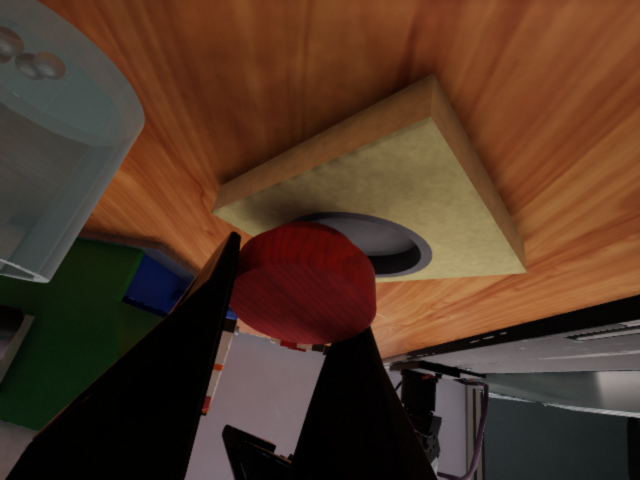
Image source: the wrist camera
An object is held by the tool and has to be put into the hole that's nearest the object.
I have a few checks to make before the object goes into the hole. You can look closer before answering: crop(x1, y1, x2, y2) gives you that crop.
crop(100, 80, 440, 420)
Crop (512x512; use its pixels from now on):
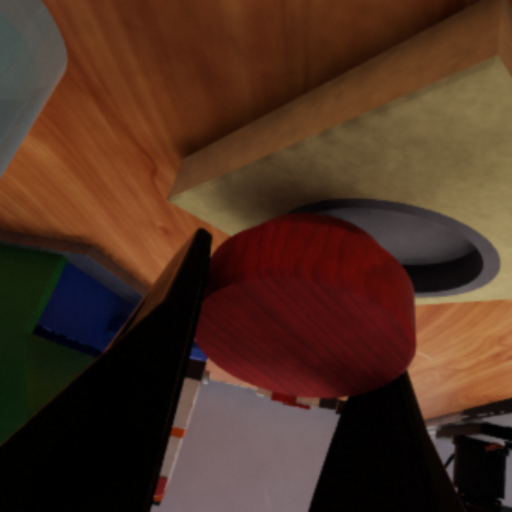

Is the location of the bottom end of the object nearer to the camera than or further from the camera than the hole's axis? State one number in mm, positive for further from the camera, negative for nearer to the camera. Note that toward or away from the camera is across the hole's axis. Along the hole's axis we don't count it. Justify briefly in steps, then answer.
Leading end at (314, 268), hole at (383, 257)
Gap along the axis ≈ 11.4 mm
Pushed straight in, it lands at (321, 235)
Its miss has a component of 9.8 px nearer to the camera
Scale that way ≈ 1.28 px/mm
Offset = 9.8 / 1.28 = 7.7 mm
Answer: -7.7

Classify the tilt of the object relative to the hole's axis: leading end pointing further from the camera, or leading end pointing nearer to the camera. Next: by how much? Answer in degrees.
Further, 20°

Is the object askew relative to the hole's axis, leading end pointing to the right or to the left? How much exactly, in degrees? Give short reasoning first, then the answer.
Leading end at (314, 268)
20 mm back along its center line: (304, 322)
If it were straight, that would be at (299, 331)
The difference has a component of 5.4 px to the right
At about 3.54 px/mm, that's 5.4 / 3.54 = 1.5 mm
Its rear end leans asin(1.5 / 20) = 4° that way, so its leading end points to the left
Answer: Left, 4°

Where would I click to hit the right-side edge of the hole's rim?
(477, 276)

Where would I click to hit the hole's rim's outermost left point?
(290, 238)

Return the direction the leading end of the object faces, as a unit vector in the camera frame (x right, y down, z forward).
[0.10, -0.71, 0.70]

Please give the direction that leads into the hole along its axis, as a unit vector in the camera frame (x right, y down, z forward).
[0.20, -0.89, 0.42]

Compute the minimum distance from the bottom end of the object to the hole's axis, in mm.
22.2 mm
